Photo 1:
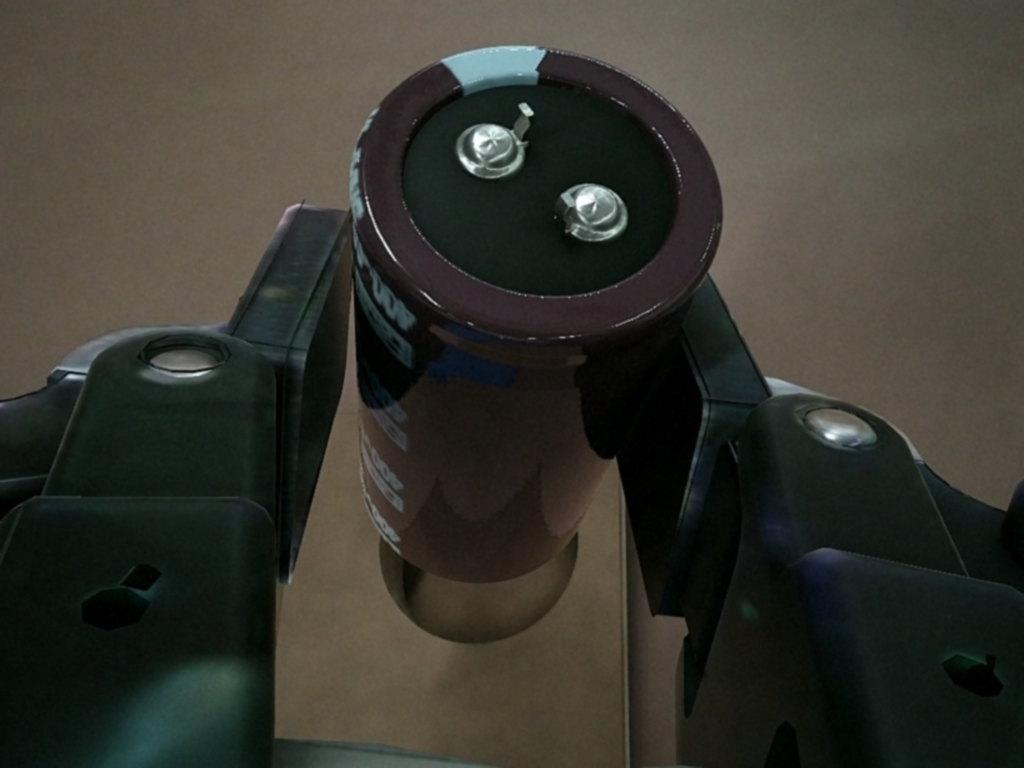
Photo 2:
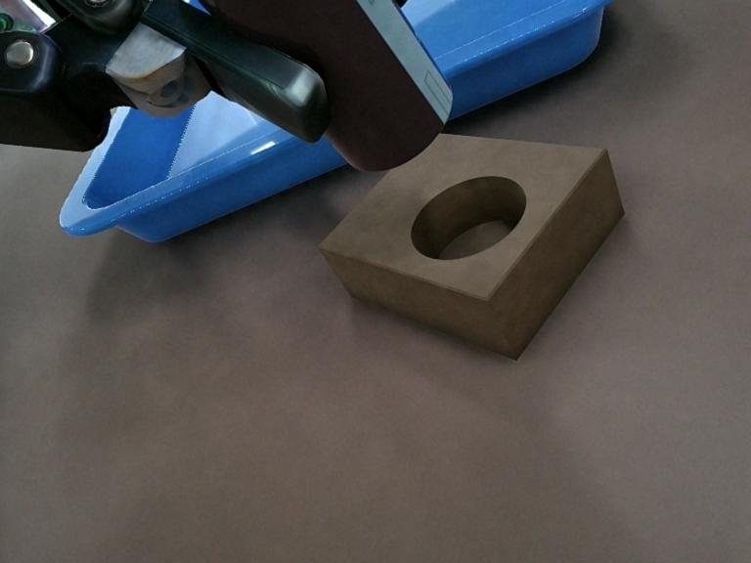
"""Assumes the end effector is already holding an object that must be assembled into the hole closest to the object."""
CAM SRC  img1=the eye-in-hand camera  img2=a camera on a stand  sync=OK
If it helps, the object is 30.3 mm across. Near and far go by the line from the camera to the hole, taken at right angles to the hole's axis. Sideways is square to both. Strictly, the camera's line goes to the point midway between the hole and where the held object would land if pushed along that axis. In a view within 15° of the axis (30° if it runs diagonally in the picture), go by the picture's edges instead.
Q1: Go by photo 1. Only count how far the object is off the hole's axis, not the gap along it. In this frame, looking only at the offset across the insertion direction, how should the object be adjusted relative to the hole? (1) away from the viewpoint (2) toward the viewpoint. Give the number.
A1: 1
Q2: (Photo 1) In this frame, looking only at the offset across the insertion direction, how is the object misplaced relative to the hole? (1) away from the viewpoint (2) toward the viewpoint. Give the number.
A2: 2
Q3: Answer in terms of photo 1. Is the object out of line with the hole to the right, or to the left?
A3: right
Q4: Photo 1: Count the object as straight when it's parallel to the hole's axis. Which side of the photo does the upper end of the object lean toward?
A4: The right.
